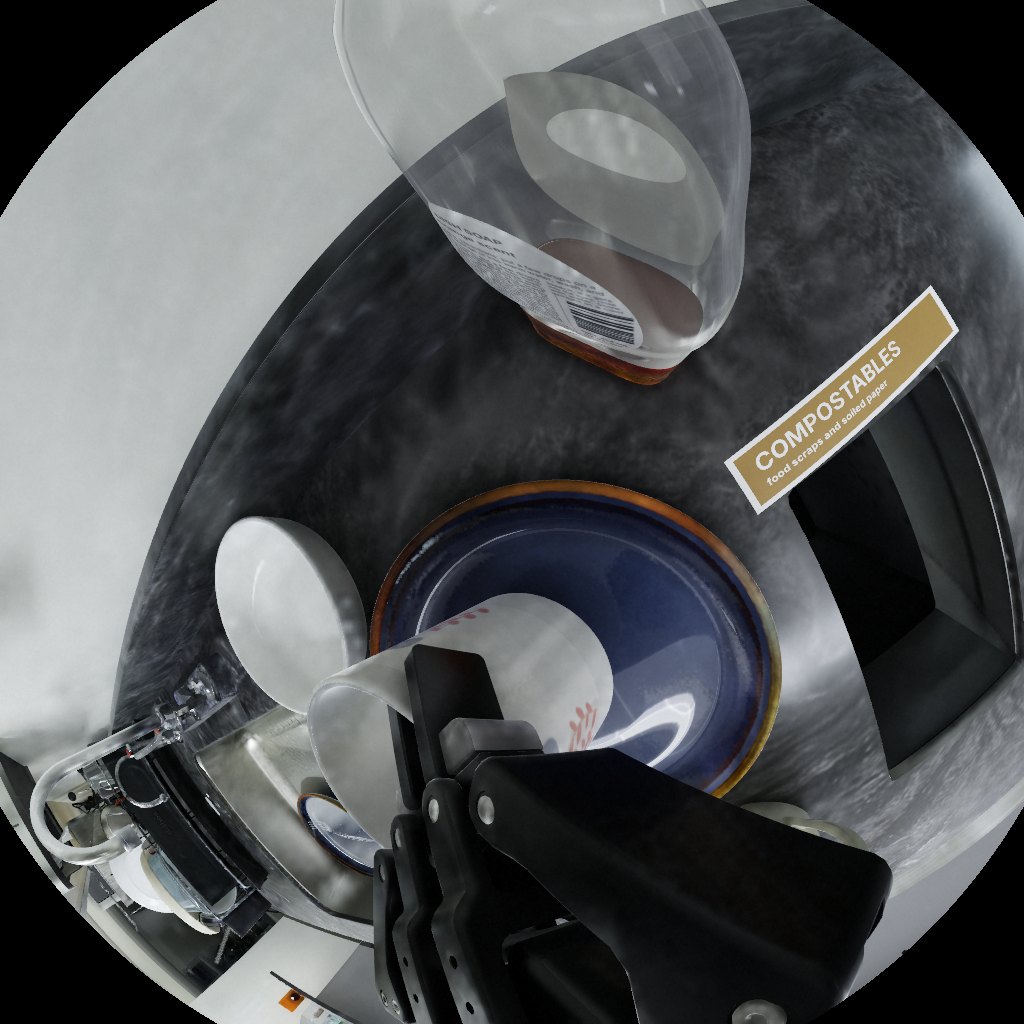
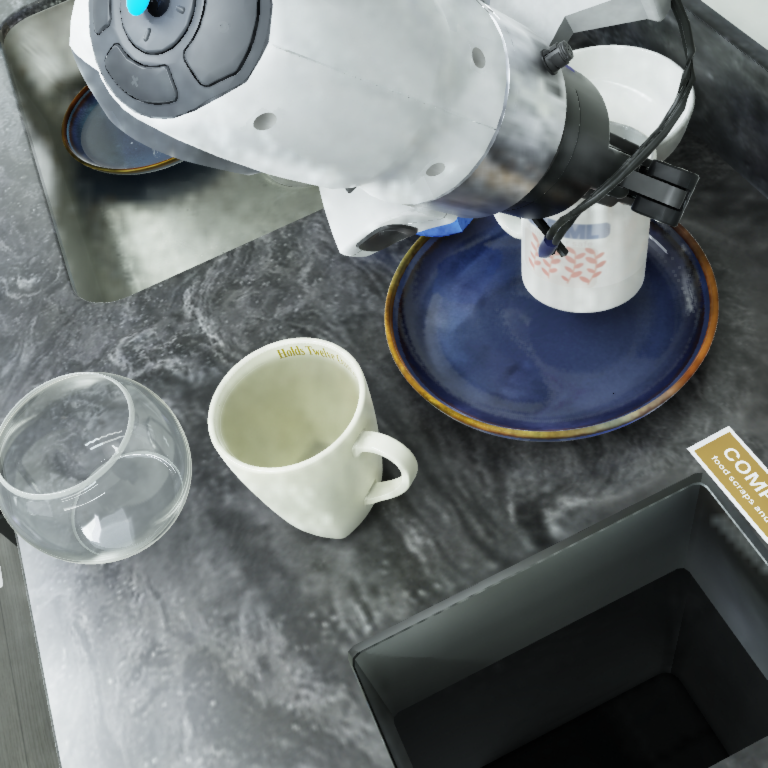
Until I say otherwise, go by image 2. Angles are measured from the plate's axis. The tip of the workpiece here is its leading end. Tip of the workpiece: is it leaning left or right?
Left.

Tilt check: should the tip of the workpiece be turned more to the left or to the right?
right

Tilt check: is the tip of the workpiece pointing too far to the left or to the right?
left

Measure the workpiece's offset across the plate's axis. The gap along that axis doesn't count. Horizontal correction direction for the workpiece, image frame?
left

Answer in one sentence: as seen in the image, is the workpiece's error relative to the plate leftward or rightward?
Its error is rightward.

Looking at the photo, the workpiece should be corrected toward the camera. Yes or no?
Yes

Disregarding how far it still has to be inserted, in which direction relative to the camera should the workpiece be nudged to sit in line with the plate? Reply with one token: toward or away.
toward

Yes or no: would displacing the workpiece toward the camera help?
Yes

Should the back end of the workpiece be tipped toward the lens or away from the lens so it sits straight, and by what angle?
Toward the lens, 10°

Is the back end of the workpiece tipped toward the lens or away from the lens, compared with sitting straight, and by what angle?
Away from the lens, 10°
